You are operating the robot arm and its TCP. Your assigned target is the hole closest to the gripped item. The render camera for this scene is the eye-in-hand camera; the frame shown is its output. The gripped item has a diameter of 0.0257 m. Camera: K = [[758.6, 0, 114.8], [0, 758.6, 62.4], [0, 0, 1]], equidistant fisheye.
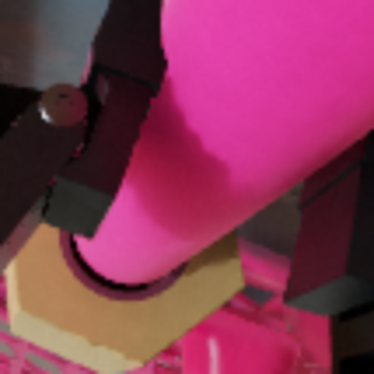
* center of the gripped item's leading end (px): (131, 227)
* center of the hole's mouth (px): (127, 234)
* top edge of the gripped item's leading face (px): (131, 171)
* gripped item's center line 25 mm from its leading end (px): (152, 202)
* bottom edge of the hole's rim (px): (127, 292)
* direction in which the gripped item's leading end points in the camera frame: [-0.14, 0.40, 0.91]
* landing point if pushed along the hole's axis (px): (127, 231)
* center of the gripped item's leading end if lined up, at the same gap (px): (130, 229)
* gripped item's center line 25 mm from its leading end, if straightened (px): (154, 197)
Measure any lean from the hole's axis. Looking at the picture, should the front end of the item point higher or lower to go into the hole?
lower
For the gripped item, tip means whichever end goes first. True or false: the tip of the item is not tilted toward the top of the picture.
False
